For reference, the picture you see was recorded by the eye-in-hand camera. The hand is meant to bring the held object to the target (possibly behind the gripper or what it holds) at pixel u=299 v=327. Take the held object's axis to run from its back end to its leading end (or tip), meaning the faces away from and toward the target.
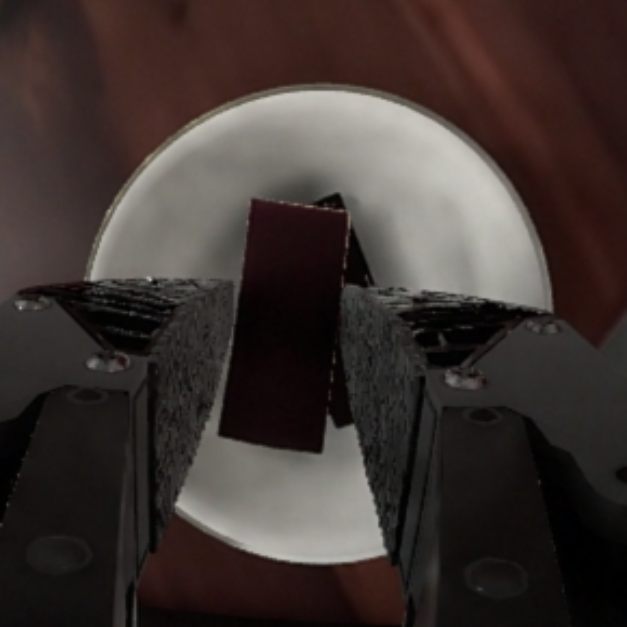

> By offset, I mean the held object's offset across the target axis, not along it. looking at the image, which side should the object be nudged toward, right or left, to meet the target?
right

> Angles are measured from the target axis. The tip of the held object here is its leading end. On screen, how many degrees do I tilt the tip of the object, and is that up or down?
7.3°, up

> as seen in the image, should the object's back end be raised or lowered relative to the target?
it should be lowered.

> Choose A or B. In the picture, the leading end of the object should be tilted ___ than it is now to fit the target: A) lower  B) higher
B

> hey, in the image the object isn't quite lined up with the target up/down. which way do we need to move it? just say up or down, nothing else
down

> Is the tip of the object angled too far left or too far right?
Too far left

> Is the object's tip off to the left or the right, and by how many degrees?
The left, 14.4°
